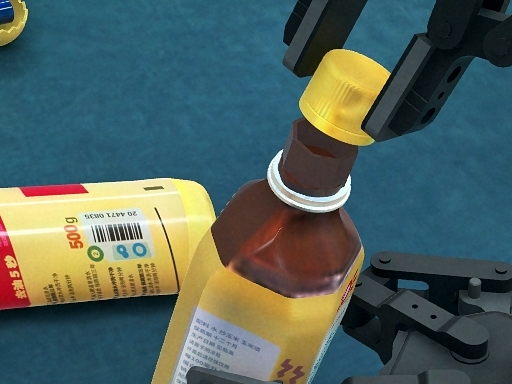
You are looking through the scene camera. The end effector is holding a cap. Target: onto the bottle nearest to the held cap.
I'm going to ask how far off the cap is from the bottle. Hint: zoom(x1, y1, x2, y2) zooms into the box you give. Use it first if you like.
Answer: zoom(240, 70, 390, 220)
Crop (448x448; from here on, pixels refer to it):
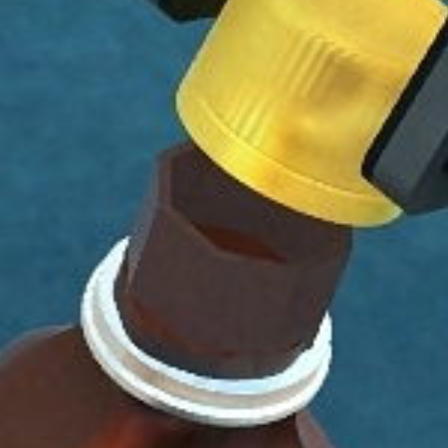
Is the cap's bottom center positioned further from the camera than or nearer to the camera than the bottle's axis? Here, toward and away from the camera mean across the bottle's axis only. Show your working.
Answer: Bottom at (286,146), bottle at (257,199)
Gap along the axis ≈ 6.7 mm
Pushed straight on, it lands at (269,190)
Its miss has a component of 12.8 px further from the camera
Scale that way ≈ 5.49 px/mm
Offset = 12.8 / 5.49 = 2.3 mm
Answer: Further
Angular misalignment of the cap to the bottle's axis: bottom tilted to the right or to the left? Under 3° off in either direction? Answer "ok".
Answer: Left
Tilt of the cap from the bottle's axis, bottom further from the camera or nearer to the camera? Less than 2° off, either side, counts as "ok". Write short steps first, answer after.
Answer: Bottom at (286,146)
10 mm back along its center line: (327,73)
If it were straight, that would be at (313,79)
The difference has a component of 12.7 px further from the camera
At about 5.37 px/mm, that's 12.7 / 5.37 = 2.4 mm
Its back end leans asin(2.4 / 10) = 14° that way, so its bottom points nearer to the camera
Answer: Nearer
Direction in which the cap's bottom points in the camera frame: [-0.42, 0.77, 0.48]
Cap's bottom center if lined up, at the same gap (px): (274,155)
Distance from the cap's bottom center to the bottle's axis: 2.5 mm
